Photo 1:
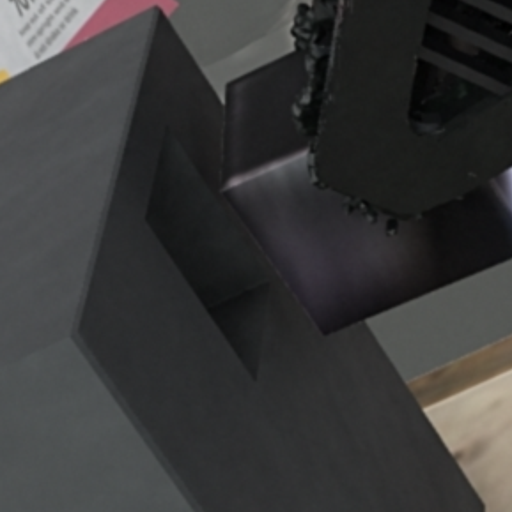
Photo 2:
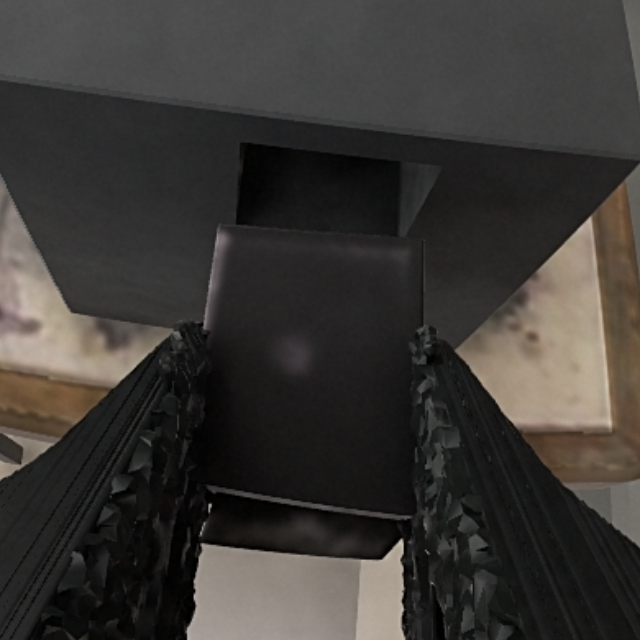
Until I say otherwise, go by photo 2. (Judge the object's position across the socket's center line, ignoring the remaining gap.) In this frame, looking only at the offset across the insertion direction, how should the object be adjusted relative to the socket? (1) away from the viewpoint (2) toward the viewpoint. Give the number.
1
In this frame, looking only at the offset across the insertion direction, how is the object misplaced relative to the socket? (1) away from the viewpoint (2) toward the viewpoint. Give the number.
2
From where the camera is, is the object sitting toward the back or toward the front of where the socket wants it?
front
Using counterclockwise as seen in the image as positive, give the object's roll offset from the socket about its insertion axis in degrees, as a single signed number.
7.7
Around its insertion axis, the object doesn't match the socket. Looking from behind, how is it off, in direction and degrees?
Counter-clockwise by 7.7°
